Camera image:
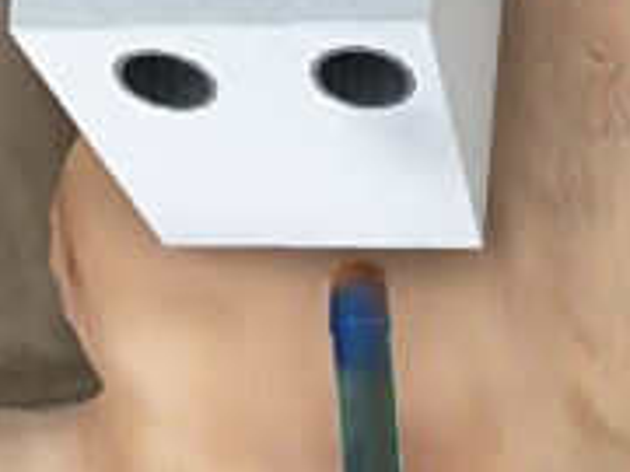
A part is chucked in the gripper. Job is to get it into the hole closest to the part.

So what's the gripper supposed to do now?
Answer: Tilt the part's tail end 9° to the left, pivoting on its leading end. Move the part 1.1 mm to the left and 6.9 mm nearer to the camera. Then push it straight in.
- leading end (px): (356, 266)
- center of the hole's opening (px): (363, 79)
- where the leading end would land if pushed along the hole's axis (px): (369, 110)
